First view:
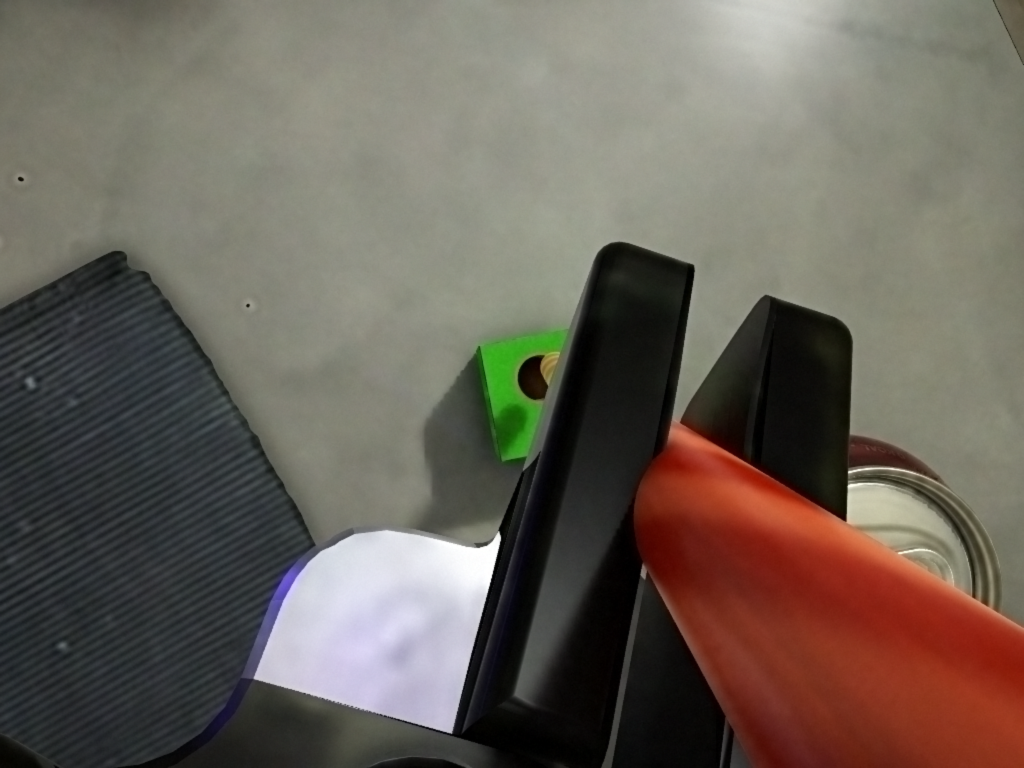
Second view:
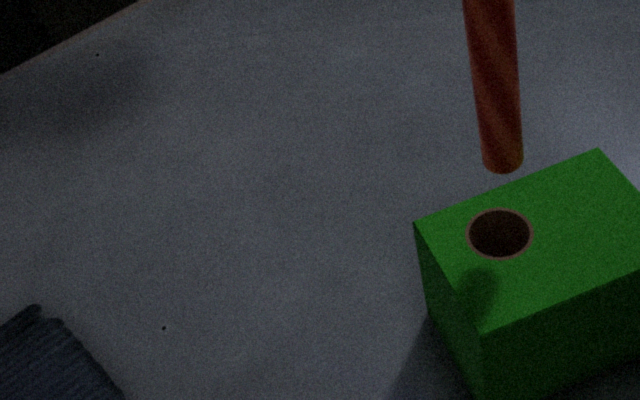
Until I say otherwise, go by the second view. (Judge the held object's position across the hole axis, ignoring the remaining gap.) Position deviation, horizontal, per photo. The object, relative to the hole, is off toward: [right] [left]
Right
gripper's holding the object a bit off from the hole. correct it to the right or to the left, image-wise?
to the left
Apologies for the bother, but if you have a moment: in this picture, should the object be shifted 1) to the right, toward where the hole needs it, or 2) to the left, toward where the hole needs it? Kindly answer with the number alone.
2
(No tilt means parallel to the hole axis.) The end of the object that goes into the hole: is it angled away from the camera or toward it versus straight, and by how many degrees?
Away from the camera, 5°
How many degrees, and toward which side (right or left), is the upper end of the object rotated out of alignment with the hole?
3° to the left
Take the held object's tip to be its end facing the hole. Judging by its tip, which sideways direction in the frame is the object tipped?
Right
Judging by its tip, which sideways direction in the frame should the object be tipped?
Left
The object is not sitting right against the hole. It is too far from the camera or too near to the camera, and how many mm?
Too far from the camera, by 3.3 mm.
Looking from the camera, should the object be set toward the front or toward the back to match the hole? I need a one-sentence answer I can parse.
It should be set toward the front.
